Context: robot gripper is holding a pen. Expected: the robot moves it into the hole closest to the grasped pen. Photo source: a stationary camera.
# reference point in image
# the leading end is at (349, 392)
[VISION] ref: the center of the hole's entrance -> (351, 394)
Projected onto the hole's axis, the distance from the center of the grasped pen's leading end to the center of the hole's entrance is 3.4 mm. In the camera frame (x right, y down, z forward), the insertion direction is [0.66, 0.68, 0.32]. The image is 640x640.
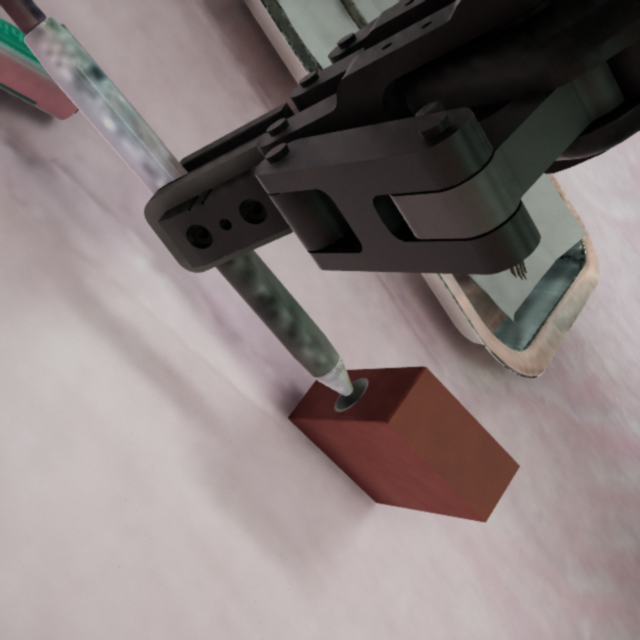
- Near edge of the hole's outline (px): (356, 400)
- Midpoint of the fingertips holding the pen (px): (203, 208)
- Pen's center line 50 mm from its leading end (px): (234, 258)
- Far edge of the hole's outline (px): (345, 389)
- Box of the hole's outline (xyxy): [336, 379, 366, 409]
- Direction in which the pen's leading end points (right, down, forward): [0.60, 0.72, 0.35]
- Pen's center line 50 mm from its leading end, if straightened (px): (223, 266)
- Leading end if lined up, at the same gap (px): (343, 386)
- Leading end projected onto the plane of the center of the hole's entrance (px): (357, 400)
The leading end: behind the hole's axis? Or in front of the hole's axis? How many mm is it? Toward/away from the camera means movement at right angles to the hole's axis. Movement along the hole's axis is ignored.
In front, 6.1 mm
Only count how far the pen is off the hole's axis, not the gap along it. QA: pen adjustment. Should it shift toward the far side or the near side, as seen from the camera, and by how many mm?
Far side, 6.1 mm
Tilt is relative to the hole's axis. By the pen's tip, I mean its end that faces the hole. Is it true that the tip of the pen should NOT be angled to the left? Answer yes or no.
yes
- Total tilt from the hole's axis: 4°
